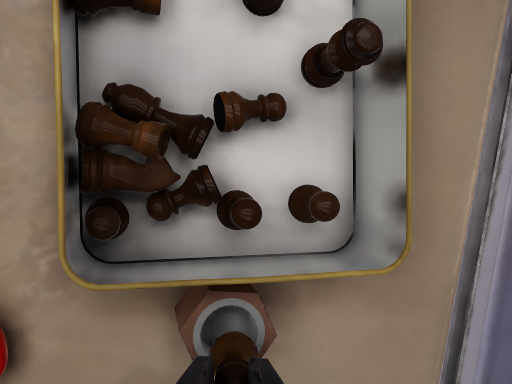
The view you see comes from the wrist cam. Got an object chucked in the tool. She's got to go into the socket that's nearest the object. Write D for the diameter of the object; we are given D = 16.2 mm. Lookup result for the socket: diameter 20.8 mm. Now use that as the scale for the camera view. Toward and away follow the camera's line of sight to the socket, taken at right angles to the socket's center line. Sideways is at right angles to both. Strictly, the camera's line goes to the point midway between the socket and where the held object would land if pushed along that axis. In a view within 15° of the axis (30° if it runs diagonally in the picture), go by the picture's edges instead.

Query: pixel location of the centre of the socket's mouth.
(229, 334)

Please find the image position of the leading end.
(233, 352)

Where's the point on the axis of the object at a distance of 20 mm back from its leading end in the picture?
(234, 377)

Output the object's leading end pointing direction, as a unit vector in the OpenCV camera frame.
[-0.05, -0.04, 1.00]

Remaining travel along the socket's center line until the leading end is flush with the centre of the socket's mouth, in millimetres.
9.2 mm

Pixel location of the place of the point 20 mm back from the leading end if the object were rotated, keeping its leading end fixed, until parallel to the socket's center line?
(245, 376)

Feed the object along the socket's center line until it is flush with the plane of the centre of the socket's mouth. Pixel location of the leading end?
(229, 343)

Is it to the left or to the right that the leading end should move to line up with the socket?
right

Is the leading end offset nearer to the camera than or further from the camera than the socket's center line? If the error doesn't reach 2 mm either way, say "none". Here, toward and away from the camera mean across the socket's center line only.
further

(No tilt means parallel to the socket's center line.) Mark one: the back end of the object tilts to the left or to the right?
left

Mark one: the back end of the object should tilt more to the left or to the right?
right
